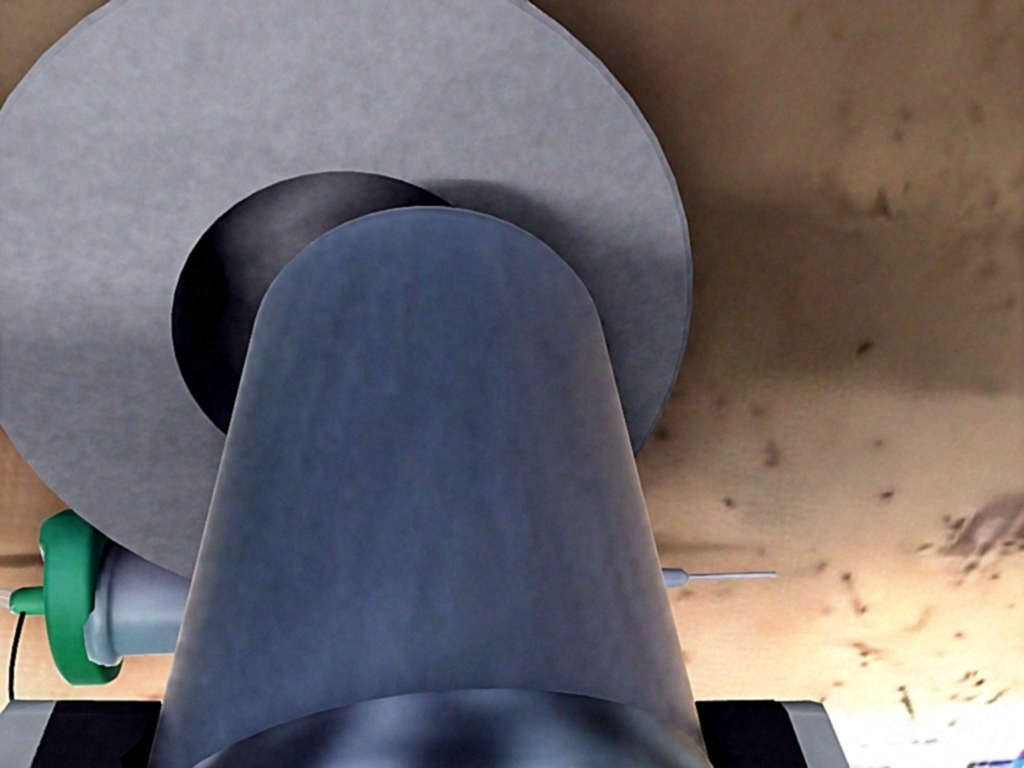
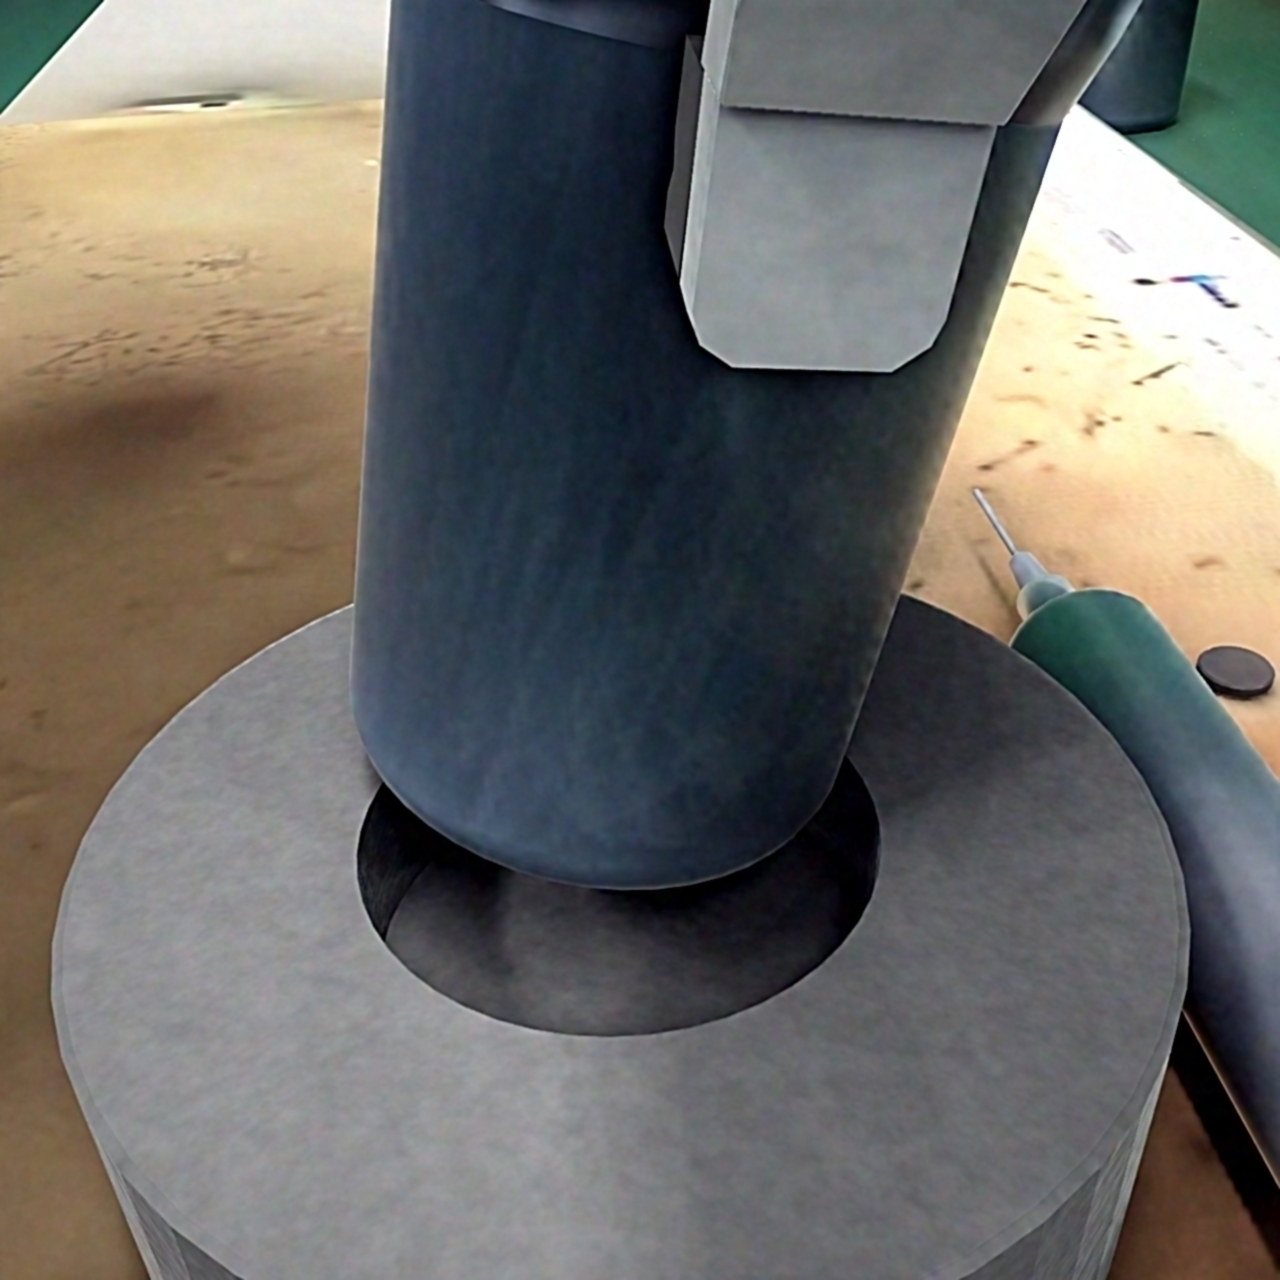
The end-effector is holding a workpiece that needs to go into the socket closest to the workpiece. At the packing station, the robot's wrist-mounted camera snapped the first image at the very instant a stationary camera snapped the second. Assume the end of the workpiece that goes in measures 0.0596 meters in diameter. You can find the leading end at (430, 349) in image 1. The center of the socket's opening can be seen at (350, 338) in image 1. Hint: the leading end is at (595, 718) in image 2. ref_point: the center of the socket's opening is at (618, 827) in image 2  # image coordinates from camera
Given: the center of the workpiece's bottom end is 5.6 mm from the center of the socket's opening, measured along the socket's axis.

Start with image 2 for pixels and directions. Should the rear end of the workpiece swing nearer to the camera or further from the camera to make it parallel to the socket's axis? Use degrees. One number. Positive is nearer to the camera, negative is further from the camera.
-3

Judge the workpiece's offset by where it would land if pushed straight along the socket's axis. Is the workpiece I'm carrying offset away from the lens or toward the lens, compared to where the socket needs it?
It's offset away from the lens.

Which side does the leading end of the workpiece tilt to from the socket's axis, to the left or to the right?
left

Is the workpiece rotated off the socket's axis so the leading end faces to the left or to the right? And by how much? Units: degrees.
11° left
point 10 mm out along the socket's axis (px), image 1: (350, 365)
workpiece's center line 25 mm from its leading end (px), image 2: (629, 550)
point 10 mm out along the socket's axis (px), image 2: (614, 762)
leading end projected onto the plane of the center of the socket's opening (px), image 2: (598, 753)
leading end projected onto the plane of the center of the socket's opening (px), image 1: (428, 334)
